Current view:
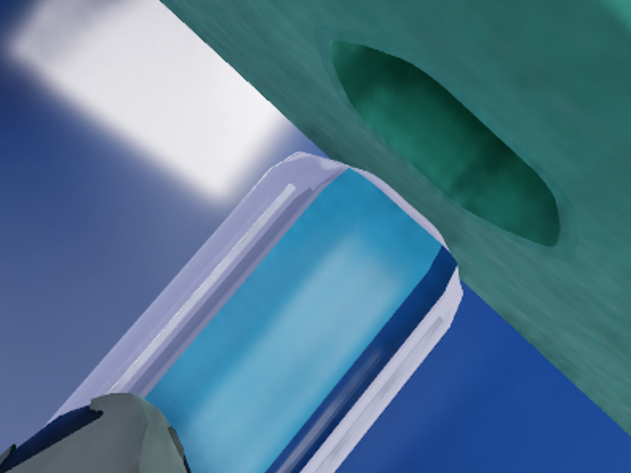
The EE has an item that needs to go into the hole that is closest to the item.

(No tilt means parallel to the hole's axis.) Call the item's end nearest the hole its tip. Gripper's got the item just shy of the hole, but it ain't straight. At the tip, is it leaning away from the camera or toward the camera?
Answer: Away

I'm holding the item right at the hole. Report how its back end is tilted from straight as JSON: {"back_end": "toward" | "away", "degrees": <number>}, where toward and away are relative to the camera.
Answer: {"back_end": "toward", "degrees": 4}

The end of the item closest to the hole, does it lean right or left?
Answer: It leans left.

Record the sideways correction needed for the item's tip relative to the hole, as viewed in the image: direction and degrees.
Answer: Right, 2°

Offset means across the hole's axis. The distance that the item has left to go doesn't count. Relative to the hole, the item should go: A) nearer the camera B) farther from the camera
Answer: A
